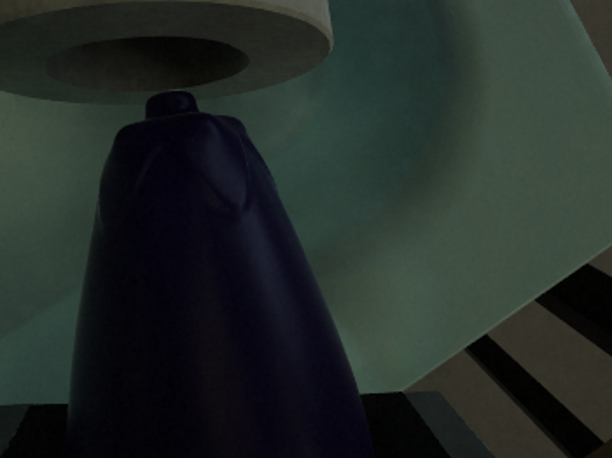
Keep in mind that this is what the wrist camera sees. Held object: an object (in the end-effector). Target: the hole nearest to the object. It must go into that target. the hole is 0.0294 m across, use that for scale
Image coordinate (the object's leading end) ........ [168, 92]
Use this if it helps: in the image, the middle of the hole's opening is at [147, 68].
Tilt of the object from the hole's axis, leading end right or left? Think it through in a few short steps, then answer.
Leading end at [168, 92]
30 mm back along its center line: [201, 323]
If it were straight, that would be at [179, 327]
The difference has a component of 22.4 px right
At about 7.92 px/mm, that's 22.4 / 7.92 = 2.8 mm
Its rear end leans asin(2.8 / 30) = 5° that way, so its leading end points left
Final answer: Left

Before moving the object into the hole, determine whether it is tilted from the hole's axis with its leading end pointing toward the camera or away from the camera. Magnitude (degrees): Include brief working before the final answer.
Leading end at [168, 92]
30 mm back along its center line: [201, 323]
If it were straight, that would be at [179, 327]
The difference has a component of 1.7 px away from the camera
At about 1.52 px/mm, that's 1.7 / 1.52 = 1.1 mm
Its rear end leans asin(1.1 / 30) = 2° that way, so its leading end points toward the camera
Final answer: 2° toward

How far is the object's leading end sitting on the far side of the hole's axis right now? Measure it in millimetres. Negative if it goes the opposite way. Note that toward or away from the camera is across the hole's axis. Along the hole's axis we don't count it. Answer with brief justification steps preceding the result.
Leading end at [168, 92], hole at [147, 68]
Gap along the axis ≈ 3.8 mm
Pushed straight in, it lands at [167, 66]
Its miss has a component of 0.9 px toward the camera
Scale that way ≈ 1.82 px/mm
Offset = 0.9 / 1.82 = 0.5 mm
Final answer: -0.5
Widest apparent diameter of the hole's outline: 205 px
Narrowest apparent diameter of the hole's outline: 55 px
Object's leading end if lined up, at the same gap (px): [148, 94]
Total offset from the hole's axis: 2.9 mm
